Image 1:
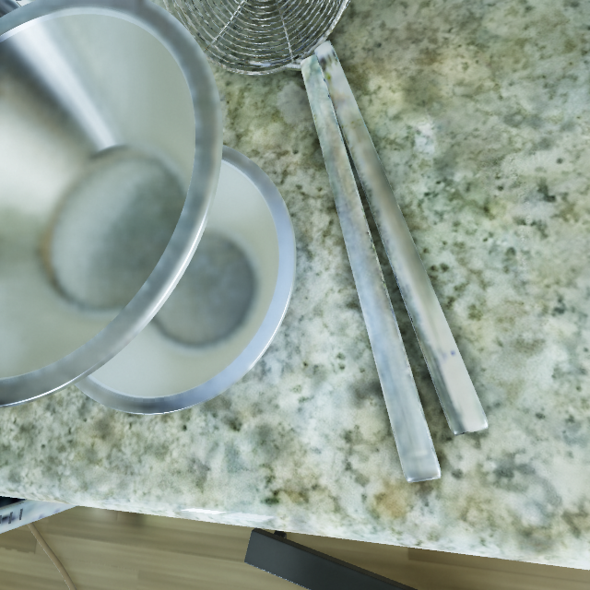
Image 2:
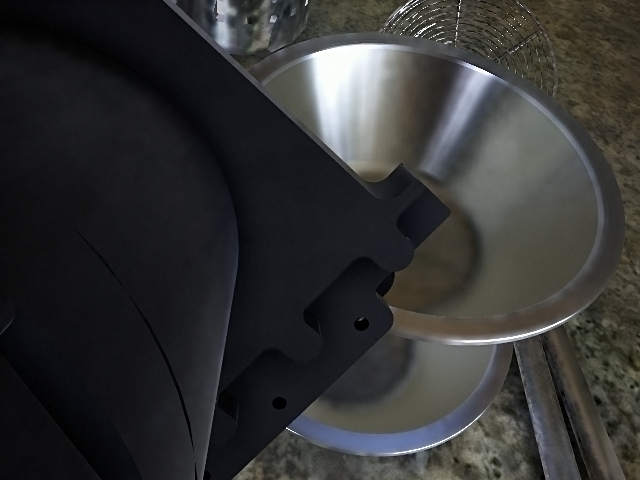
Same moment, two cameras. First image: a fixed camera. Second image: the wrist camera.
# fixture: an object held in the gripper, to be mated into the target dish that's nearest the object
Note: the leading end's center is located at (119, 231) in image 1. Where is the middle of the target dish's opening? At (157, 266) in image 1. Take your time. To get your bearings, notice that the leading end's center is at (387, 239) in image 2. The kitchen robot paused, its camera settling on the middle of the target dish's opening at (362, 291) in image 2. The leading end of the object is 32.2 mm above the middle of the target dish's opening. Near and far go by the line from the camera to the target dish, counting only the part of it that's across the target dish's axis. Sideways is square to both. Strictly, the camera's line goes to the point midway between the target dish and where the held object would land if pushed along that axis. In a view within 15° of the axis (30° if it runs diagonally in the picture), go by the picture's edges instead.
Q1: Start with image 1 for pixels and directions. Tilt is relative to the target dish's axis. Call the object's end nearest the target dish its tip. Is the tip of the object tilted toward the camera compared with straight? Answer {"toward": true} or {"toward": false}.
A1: {"toward": true}
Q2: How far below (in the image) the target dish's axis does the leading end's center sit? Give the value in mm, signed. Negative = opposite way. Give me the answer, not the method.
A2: -6.4
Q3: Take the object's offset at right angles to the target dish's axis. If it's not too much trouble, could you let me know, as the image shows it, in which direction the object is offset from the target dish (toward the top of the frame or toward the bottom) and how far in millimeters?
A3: Toward the top of the frame, 6.4 mm
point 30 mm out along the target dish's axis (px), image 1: (117, 247)
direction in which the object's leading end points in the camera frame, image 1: [0.28, 0.21, 0.94]
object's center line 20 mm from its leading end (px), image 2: (400, 207)
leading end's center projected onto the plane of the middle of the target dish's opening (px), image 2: (368, 281)
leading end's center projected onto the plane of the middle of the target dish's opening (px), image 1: (161, 254)
